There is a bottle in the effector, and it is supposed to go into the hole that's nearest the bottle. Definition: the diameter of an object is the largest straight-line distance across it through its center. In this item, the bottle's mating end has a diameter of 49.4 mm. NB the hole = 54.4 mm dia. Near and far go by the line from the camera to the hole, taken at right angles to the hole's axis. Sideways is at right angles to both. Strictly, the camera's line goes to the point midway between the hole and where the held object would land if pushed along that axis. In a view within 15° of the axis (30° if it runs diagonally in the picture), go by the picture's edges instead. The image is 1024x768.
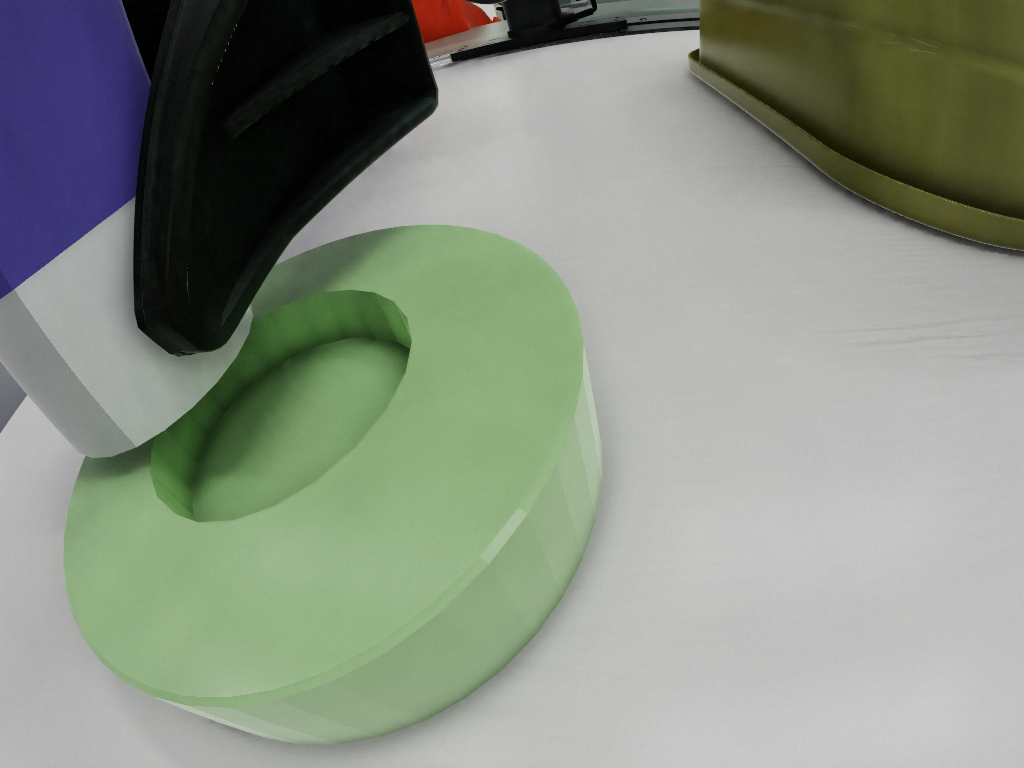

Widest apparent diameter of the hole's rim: 307 px
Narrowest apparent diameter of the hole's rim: 165 px
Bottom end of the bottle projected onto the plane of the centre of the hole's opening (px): [170, 384]
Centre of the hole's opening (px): [267, 386]
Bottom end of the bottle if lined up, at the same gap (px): [249, 361]
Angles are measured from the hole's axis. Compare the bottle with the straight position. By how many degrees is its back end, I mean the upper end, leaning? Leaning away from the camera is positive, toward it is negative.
-4°
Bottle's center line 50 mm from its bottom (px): [31, 156]
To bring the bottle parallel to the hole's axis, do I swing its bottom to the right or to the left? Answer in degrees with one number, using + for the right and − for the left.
2
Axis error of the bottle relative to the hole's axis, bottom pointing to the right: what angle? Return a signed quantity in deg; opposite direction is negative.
-2
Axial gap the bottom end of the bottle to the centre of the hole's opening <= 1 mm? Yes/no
No
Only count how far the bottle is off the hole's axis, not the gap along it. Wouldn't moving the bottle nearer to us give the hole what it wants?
Yes
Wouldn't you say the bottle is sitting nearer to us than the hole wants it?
No
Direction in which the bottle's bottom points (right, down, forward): [0.16, 0.70, 0.70]
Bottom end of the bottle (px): [154, 363]
